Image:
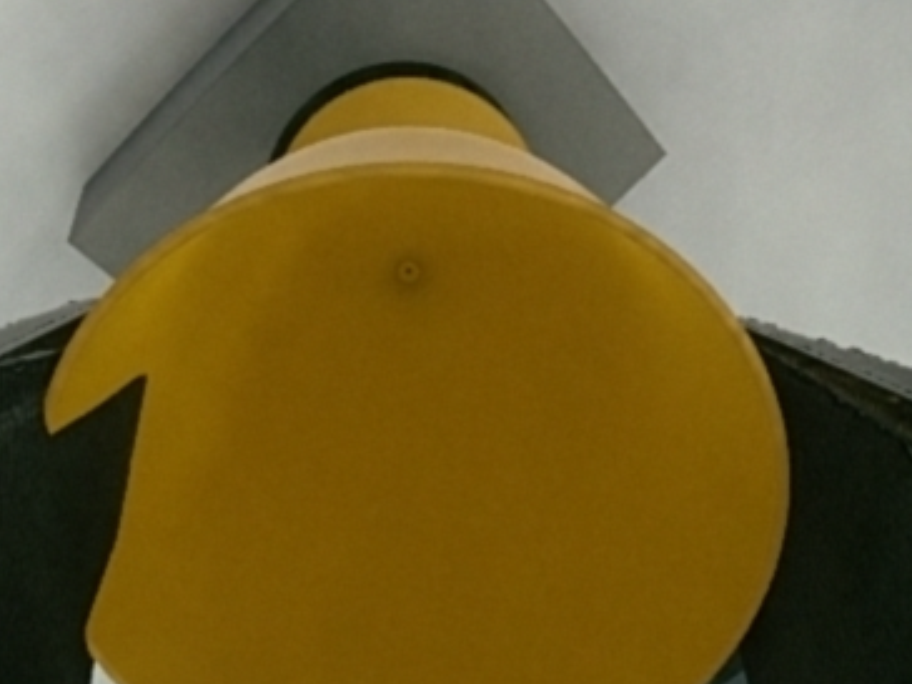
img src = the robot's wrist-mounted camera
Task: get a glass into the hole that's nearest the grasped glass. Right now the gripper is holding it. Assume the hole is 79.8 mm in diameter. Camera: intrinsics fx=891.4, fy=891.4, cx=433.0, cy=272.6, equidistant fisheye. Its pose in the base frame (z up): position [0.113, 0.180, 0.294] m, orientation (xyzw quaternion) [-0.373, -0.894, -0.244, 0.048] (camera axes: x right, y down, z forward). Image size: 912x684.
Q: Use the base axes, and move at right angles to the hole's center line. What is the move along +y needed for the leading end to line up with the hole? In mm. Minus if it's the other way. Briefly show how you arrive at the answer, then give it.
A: Move right ≈ 0.9 mm, along [-0.74, 0.67, 0.00]
Move toward the bottom of the picture ≈ 0.1 mm, along [0.67, 0.74, 0.00]
y: 0.9 × 0.67 + 0.1 × 0.74 = 0.7 mm
Answer: 0.7
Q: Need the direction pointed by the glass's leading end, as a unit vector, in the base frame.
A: [-0.08, 0.26, -0.96]
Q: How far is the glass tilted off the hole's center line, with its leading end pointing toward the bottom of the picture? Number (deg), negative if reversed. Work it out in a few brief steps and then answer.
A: Leading end at [408, 212]
50 mm back along its center line: [409, 260]
If it were straight, that would be at [461, 286]
The difference has a component of 28.7 px toward the top of the picture
At about 4.01 px/mm, that's 28.7 / 4.01 = 7.2 mm
Its tail end leans asin(7.2 / 50) = 8° that way, so its leading end points toward the bottom of the picture
Answer: 8
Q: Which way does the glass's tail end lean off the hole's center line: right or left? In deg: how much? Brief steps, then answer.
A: Leading end at [408, 212]
50 mm back along its center line: [409, 260]
If it were straight, that would be at [461, 286]
The difference has a component of 50.2 px left
At about 4.28 px/mm, that's 50.2 / 4.28 = 11.7 mm
Its tail end leans asin(11.7 / 50) = 14° that way, so its leading end points right
Answer: left, 14°
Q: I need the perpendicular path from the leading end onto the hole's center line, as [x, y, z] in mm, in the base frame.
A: [-0.6, 0.7, 0.0]
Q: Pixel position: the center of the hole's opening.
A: [398, 194]
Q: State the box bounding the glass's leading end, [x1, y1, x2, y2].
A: [274, 77, 542, 339]
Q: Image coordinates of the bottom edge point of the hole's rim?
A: [400, 315]
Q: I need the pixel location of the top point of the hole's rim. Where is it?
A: [397, 61]
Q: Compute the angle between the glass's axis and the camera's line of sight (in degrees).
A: 12°
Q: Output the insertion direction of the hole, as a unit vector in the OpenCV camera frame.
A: [-0.27, -0.40, 0.88]
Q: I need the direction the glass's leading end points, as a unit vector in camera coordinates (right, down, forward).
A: [-0.03, -0.28, 0.96]
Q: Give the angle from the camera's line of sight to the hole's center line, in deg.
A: 23°
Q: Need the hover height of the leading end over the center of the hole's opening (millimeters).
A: 15.2 mm
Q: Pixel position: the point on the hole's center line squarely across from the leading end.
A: [411, 212]
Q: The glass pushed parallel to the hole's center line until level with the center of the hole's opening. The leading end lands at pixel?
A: [395, 195]
